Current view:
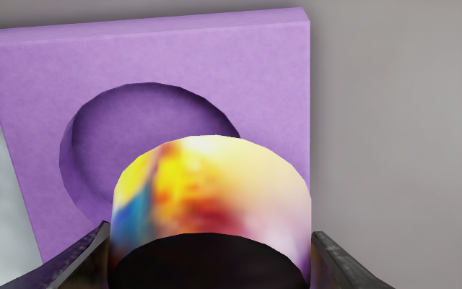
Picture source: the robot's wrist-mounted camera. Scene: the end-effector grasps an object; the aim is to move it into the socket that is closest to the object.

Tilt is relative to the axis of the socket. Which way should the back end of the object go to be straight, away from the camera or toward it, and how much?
Toward the camera, 13.2 degrees.

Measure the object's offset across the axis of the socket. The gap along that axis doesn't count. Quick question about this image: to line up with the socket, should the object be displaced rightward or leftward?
It should be displaced leftward.

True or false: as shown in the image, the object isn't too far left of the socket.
True

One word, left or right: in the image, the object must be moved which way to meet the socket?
left
